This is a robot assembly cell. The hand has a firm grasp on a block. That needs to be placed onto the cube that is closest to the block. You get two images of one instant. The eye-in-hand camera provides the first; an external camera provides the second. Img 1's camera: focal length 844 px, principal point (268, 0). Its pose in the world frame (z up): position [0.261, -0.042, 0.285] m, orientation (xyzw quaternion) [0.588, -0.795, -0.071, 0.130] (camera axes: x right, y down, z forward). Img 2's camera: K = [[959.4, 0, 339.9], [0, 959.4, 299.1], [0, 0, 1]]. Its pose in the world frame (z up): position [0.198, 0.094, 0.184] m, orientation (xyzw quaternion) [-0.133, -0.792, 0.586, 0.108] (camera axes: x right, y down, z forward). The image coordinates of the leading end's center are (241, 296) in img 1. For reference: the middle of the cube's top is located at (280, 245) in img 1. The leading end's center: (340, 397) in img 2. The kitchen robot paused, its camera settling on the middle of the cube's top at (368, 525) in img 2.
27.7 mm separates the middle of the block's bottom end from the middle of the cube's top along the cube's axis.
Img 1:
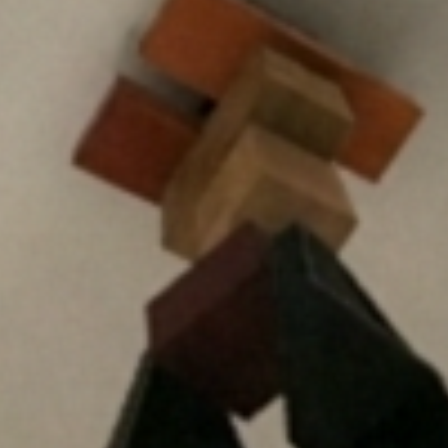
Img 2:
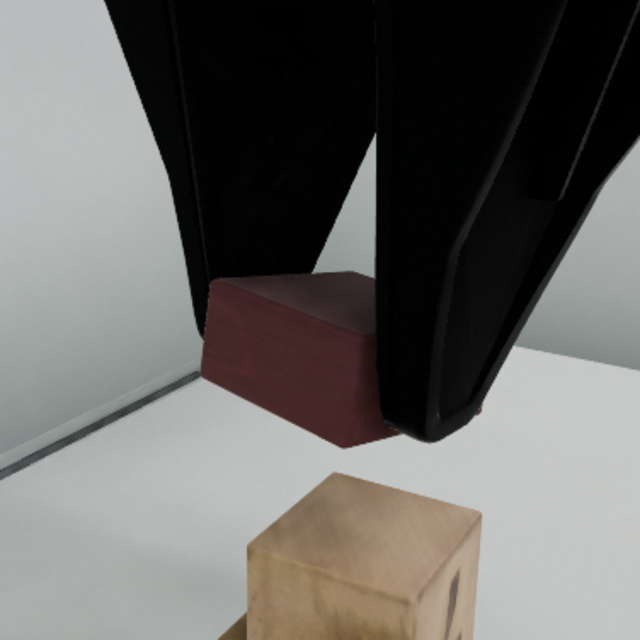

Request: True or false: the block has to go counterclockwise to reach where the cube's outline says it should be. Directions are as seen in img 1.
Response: True.

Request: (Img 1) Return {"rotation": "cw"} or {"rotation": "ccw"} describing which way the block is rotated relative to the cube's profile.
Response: {"rotation": "cw"}

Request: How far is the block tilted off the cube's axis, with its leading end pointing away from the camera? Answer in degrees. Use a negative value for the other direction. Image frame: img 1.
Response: -8

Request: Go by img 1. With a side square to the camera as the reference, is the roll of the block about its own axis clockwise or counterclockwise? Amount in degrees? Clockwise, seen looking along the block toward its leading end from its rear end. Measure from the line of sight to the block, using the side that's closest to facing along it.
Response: 32° counterclockwise

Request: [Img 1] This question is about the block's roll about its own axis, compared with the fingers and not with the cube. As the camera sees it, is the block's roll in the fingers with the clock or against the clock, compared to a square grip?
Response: with the clock

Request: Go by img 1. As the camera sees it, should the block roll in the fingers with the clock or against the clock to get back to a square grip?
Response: against the clock

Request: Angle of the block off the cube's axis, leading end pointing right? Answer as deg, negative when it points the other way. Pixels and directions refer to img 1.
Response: -2

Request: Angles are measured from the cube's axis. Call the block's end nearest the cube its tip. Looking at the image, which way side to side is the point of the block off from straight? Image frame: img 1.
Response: Left

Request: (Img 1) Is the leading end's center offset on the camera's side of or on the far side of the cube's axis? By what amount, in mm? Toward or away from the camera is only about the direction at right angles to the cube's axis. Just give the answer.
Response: 8 mm to the camera's side
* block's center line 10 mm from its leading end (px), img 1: (249, 331)
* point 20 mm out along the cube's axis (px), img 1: (293, 294)
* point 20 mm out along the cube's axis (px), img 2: (372, 412)
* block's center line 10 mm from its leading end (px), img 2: (351, 330)
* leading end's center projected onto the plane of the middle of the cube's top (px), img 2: (337, 567)
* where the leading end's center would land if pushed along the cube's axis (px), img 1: (231, 227)

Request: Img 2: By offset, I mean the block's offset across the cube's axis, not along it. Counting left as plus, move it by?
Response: -5 mm

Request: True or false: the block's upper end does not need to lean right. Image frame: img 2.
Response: true

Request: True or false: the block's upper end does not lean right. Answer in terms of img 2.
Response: false
